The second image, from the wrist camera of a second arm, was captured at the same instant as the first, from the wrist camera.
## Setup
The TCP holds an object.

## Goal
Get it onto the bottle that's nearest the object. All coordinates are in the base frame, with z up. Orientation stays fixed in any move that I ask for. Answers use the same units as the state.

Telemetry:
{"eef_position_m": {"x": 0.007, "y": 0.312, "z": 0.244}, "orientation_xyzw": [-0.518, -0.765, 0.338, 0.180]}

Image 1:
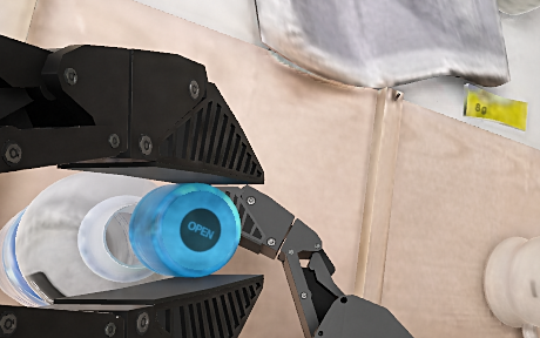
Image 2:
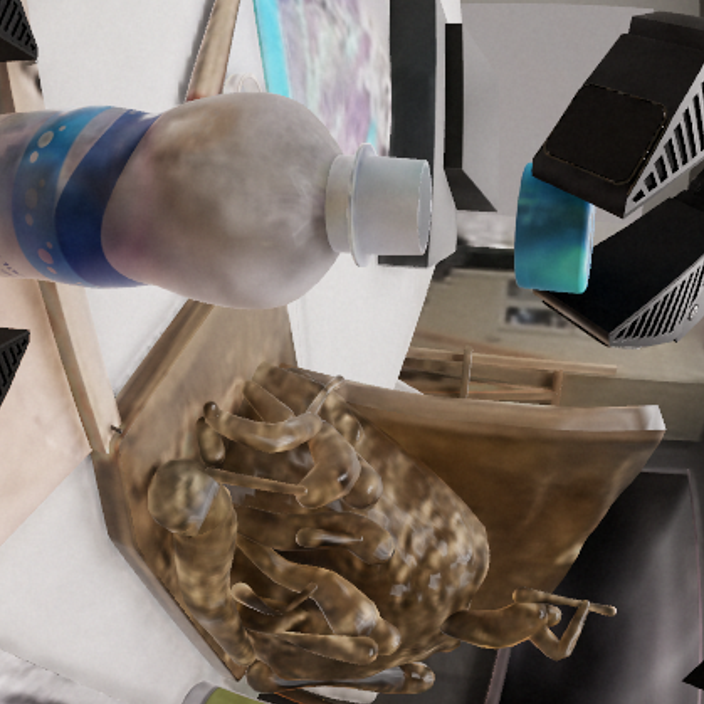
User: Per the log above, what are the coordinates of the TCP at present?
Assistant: {"x": 0.007, "y": 0.312, "z": 0.244}
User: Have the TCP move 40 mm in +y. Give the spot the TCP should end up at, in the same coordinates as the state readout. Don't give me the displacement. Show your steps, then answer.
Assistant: Now at {"x": 0.007, "y": 0.312, "z": 0.244}
Move by {"x": 0.000, "y": 0.040, "z": 0.000}
x: 0.007 + 0.000 = 0.007
y: 0.312 + 0.040 = 0.352
z: 0.244 + 0.000 = 0.244
Final answer: {"x": 0.007, "y": 0.352, "z": 0.244}
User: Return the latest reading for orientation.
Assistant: [-0.518, -0.765, 0.338, 0.180]
